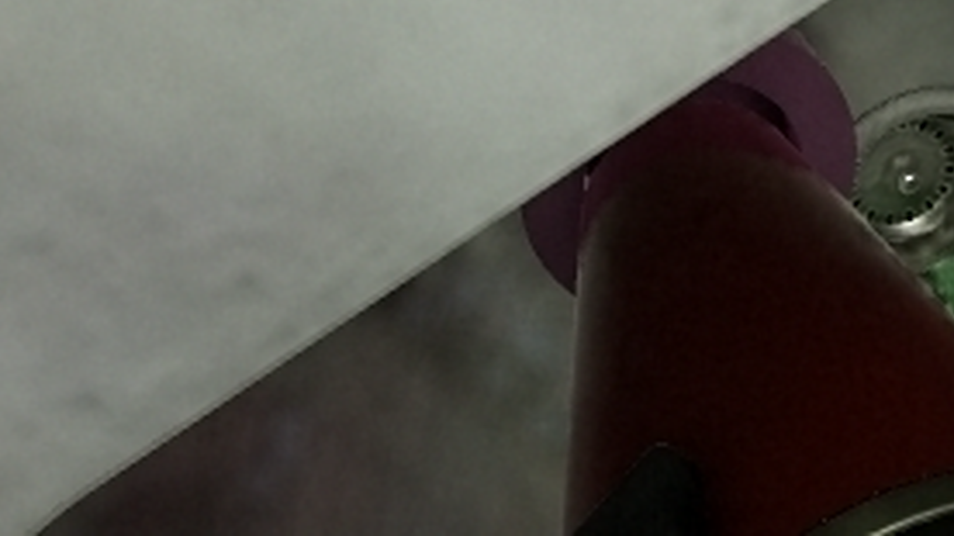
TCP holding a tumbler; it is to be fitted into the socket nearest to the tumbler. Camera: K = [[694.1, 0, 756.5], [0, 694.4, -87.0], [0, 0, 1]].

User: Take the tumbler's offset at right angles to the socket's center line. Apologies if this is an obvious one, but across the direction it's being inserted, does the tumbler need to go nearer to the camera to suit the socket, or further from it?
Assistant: further

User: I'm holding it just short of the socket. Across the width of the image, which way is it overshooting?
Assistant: To the left.

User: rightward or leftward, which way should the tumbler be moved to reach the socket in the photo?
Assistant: rightward

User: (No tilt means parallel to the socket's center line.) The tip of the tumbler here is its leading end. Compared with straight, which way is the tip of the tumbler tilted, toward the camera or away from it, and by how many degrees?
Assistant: Away from the camera, 5°

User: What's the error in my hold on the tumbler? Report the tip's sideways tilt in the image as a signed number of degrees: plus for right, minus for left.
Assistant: -4°
